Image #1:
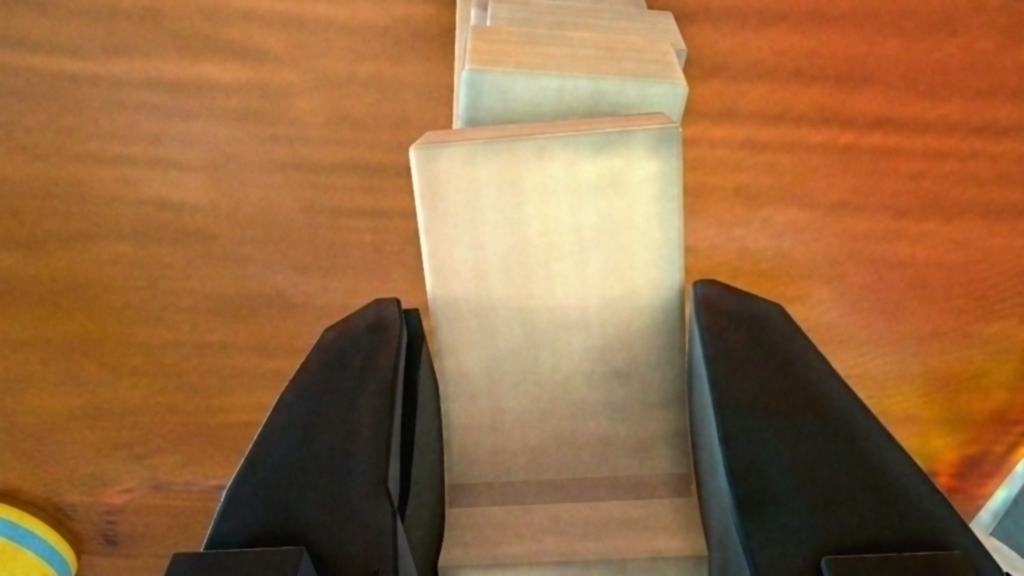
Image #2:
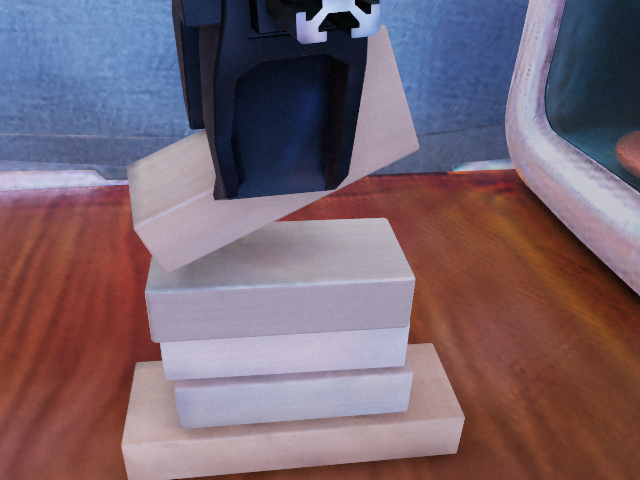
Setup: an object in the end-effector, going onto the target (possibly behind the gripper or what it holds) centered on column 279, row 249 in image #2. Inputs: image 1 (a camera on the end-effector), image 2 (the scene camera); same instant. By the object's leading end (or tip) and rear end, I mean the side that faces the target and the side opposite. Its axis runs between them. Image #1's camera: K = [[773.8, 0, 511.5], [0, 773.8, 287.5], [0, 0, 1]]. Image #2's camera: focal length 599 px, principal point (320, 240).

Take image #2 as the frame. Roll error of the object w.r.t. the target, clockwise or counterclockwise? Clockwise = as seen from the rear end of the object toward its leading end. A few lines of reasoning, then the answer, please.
Across its leading end, its midline runs from (159, 240) to (393, 124)
Matched to the target, that would run from (158, 227) to (400, 134)
So it's rolled about 10° counterclockwise
Final answer: Counterclockwise

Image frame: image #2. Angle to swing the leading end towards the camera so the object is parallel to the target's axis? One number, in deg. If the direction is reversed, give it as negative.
+6

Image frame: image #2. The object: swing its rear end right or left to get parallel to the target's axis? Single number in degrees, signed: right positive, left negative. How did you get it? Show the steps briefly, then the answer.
Leading end at (277, 181)
10 mm back along its center line: (260, 145)
If it were straight, that would be at (277, 140)
The difference has a component of 16.8 px left
At about 4.56 px/mm, that's 16.8 / 4.56 = 3.7 mm
Its rear end leans asin(3.7 / 10) = 22° that way, so its leading end points right
Final answer: +22

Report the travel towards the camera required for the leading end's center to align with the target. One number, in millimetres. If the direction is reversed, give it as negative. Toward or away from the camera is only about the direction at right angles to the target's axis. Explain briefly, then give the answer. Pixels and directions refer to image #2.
Image #2: leading end at (277, 181), target at (279, 249)
Image #1: leading end at (560, 344), target at (550, 262)
Let g be the gap along the axis, d the offset away from image #2's camera, and s the offset to the right in image #2
s ≈ -0.4 mm
In image #2 it looks 15.6 mm out along the axis: 0.84 g + 0.54 d = 15.6
In image #1 it looks 0.8 mm across the axis (right is positive): 0.97 d - 0.22 s = 0.8
Solving: g = 18.1 mm, d = 0.7 mm
Final answer: +0.7

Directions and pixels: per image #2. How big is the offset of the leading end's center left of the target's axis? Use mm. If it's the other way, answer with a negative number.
+0.4
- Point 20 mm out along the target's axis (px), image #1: (554, 356)
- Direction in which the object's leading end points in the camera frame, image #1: [0.05, -0.32, 0.95]
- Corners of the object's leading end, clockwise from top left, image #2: (153, 209), (369, 103), (421, 149), (165, 276)
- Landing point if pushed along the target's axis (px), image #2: (277, 247)
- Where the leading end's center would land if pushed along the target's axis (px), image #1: (555, 260)

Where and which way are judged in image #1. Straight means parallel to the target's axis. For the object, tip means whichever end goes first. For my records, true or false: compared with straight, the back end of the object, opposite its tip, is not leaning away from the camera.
True

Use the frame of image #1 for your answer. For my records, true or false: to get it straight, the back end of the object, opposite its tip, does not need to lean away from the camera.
False
